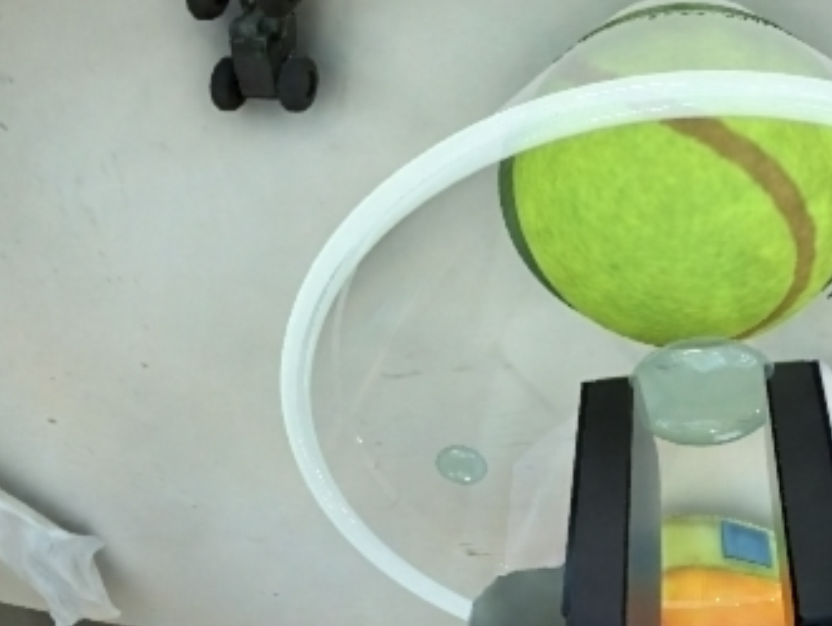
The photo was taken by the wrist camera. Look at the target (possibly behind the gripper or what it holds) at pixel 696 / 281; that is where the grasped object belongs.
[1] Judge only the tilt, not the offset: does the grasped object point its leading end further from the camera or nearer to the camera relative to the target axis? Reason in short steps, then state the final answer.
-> Leading end at [703, 376]
10 mm back along its center line: [706, 439]
If it were straight, that would be at [707, 432]
The difference has a component of 7.2 px further from the camera
At about 5.03 px/mm, that's 7.2 / 5.03 = 1.4 mm
Its rear end leans asin(1.4 / 10) = 8° that way, so its leading end points nearer to the camera
Answer: Nearer

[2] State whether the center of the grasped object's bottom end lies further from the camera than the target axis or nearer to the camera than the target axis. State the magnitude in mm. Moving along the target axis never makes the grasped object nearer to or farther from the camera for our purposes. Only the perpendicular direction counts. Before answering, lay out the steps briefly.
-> Leading end at [703, 376], target at [696, 281]
Gap along the axis ≈ 16.4 mm
Pushed straight on, it lands at [697, 300]
Its miss has a component of 19.2 px further from the camera
Scale that way ≈ 5.17 px/mm
Offset = 19.2 / 5.17 = 3.7 mm
Answer: 3.7 mm further

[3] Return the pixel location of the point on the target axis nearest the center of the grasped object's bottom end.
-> [702, 356]
